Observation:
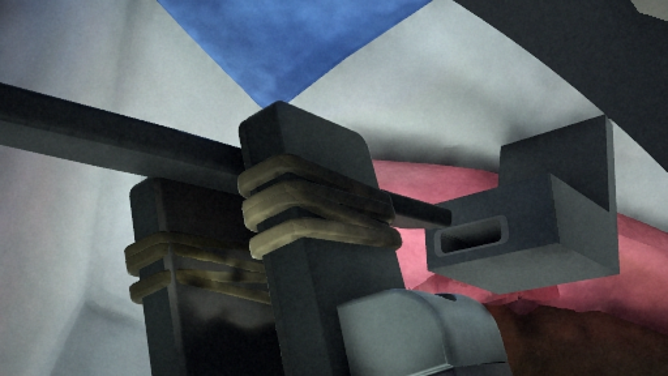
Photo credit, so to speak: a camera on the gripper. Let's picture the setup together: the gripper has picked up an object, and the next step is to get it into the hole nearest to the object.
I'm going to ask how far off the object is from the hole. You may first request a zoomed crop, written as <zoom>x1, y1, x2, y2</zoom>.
<zoom>350, 140, 550, 340</zoom>
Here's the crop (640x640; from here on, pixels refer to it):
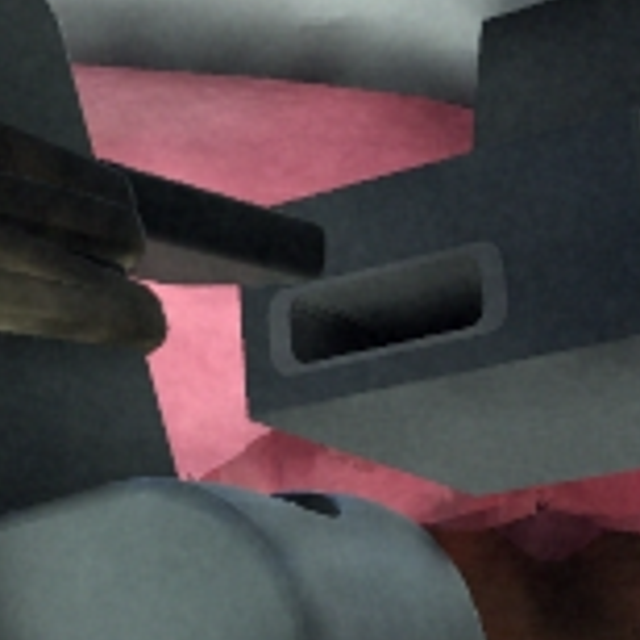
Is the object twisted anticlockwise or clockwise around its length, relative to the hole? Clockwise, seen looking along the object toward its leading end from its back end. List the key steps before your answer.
Across its leading end, its midline runs from [258, 287] to [259, 229]
Matched to the hole, that would run from [262, 286] to [255, 230]
So it's rolled about 10° clockwise
So: clockwise
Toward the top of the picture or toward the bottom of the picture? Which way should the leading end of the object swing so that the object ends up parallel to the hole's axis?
down
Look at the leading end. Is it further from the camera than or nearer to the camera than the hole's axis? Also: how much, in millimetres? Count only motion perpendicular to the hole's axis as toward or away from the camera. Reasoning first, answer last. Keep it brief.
Leading end at [259, 258], hole at [383, 309]
Gap along the axis ≈ 15.4 mm
Pushed straight in, it lands at [376, 308]
Its miss has a component of 6.6 px further from the camera
Scale that way ≈ 12.25 px/mm
Offset = 6.6 / 12.25 = 0.5 mm
So: further, 0.5 mm
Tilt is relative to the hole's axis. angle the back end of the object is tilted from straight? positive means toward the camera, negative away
+5°
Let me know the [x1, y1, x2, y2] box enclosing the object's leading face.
[183, 226, 338, 289]
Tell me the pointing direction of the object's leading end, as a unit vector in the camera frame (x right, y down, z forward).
[0.61, 0.16, 0.77]
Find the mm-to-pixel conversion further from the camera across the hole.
12.3
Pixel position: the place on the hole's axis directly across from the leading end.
[266, 259]
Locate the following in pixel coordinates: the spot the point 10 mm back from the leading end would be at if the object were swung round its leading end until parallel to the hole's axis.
[172, 221]
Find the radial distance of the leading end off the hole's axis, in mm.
0.6 mm
